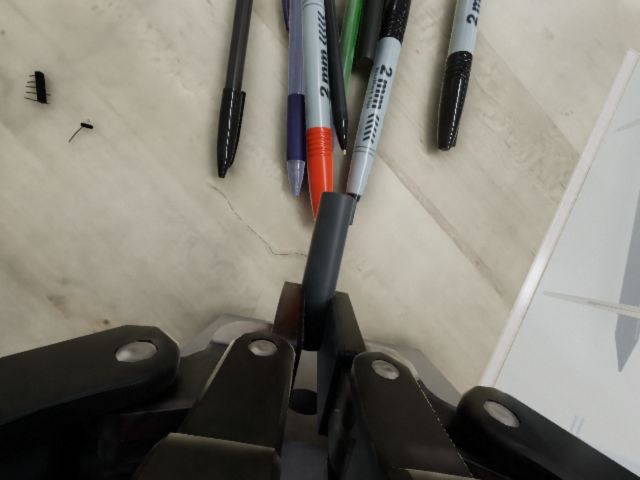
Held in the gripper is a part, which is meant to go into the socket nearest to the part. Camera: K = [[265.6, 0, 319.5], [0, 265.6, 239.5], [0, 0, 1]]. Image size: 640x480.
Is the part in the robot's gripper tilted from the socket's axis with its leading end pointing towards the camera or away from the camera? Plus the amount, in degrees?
towards, 1 degree
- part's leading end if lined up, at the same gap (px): x=314, y=352
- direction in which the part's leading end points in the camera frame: [-0.21, 0.98, 0.00]
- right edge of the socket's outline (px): x=325, y=405
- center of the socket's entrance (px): x=305, y=400
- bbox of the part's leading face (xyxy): [289, 336, 323, 352]
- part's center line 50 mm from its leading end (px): x=338, y=194
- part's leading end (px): x=306, y=343
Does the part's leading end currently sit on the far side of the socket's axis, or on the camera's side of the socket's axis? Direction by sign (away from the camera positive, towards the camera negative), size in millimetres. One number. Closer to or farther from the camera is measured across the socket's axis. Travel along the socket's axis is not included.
+5.1
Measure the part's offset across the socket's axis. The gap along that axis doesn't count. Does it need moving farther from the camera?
No.
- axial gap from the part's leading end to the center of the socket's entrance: 15.3 mm
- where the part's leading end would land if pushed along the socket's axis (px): x=297, y=389
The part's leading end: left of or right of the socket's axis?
left
